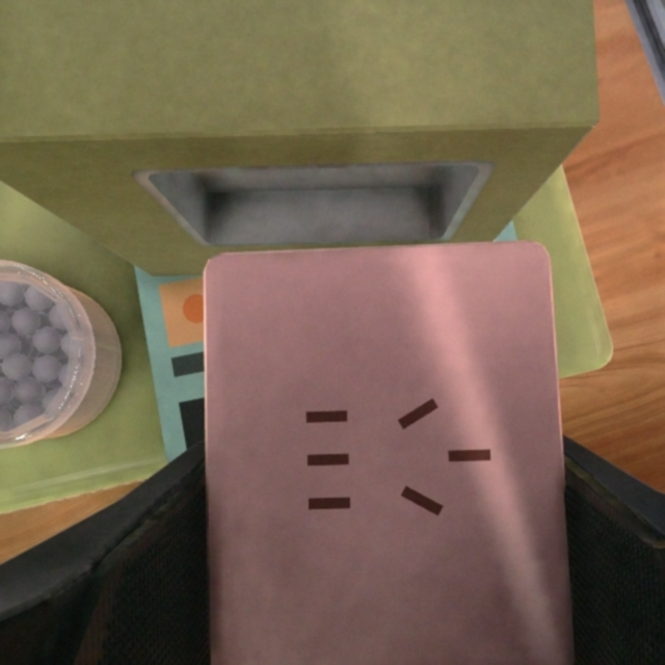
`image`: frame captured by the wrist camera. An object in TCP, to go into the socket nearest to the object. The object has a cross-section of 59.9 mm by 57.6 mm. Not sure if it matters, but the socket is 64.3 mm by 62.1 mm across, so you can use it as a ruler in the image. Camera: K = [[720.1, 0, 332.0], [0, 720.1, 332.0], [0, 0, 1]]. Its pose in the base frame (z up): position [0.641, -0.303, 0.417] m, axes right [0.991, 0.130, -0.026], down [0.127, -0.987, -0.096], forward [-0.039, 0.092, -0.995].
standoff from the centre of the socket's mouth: 17.6 mm
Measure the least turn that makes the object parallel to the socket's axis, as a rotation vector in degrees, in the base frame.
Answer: [1, 0, -1]
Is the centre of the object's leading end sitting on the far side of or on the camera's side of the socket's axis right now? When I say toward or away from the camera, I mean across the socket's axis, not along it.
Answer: camera's side
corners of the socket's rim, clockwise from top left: (142, 173), (482, 164), (441, 238), (207, 244)
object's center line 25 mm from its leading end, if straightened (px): (375, 394)
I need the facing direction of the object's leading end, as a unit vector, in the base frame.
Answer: [-0.16, 0.99, -0.01]
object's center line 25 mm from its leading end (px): (377, 394)
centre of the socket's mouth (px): (319, 212)
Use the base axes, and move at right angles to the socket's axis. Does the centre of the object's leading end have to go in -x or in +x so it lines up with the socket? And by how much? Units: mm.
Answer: 11.4 mm -x
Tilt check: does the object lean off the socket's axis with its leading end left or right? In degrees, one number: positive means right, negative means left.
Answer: -1
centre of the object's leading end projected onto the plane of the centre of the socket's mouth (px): (370, 192)
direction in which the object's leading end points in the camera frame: [-0.03, -0.99, 0.11]
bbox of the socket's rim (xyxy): [142, 164, 482, 244]
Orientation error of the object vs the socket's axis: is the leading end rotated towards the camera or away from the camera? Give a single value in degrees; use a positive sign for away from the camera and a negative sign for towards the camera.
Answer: 1
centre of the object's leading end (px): (372, 274)
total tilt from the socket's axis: 1°
